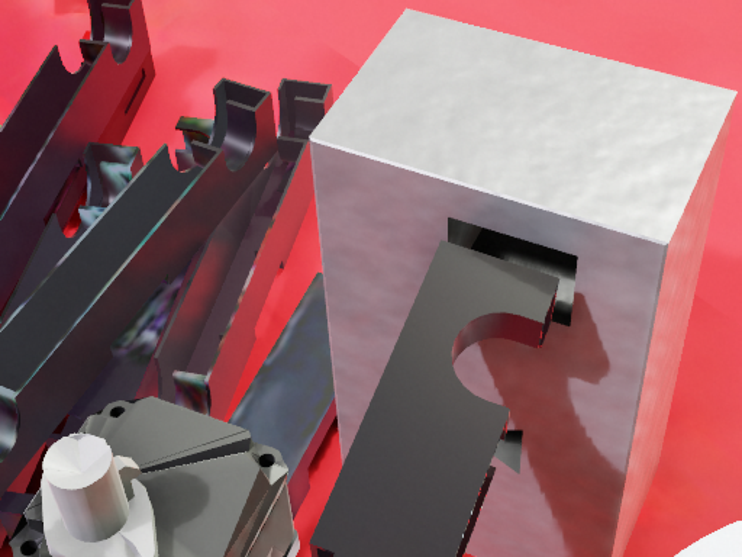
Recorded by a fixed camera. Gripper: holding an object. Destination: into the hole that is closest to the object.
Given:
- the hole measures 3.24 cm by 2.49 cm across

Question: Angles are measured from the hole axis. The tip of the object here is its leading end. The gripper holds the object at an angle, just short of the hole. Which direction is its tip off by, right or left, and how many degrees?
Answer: Left, 6 degrees
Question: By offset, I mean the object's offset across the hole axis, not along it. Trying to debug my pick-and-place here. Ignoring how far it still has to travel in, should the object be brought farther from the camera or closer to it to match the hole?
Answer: Farther
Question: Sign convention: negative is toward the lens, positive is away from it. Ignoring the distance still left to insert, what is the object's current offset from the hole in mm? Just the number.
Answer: -1.0
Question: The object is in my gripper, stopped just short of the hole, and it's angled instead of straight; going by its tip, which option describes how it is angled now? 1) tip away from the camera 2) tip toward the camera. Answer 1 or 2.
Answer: 2
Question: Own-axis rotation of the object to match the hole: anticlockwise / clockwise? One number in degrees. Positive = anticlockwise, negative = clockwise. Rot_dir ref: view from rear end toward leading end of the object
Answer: 6
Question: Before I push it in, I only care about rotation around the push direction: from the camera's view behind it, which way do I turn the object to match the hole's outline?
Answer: Counterclockwise
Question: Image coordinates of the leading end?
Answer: (497, 282)
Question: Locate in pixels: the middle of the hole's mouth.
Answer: (509, 272)
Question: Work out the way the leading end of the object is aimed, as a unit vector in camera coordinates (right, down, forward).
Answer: [0.37, -0.81, 0.46]
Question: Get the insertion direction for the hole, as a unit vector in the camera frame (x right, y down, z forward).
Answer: [0.43, -0.68, 0.60]
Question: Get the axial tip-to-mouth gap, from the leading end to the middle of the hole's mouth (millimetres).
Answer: 5.3 mm
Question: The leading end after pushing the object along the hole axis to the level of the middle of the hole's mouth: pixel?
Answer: (505, 266)
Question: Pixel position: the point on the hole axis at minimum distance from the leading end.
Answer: (501, 287)
